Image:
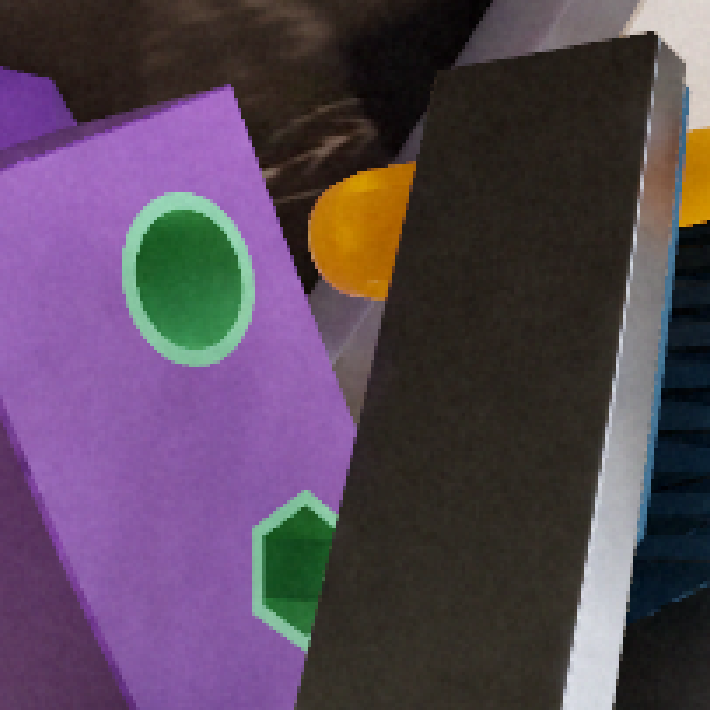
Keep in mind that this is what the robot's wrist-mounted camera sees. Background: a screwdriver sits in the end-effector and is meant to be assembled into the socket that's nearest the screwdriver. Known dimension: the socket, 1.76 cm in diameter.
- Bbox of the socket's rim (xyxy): [135, 208, 242, 349]
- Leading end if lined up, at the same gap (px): (357, 253)
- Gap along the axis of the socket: 27.0 mm
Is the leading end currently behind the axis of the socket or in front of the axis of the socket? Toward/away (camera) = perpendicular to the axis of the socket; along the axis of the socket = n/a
In front
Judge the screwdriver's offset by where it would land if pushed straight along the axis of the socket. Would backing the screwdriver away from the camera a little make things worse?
No
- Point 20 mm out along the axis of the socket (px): (310, 261)
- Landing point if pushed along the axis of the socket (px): (163, 268)
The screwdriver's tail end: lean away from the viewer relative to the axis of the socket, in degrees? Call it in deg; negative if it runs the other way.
3
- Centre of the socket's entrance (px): (190, 279)
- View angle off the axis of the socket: 43°
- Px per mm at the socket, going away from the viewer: 6.0
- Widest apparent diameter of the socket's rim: 142 px
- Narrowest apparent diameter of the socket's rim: 104 px
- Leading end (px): (330, 242)
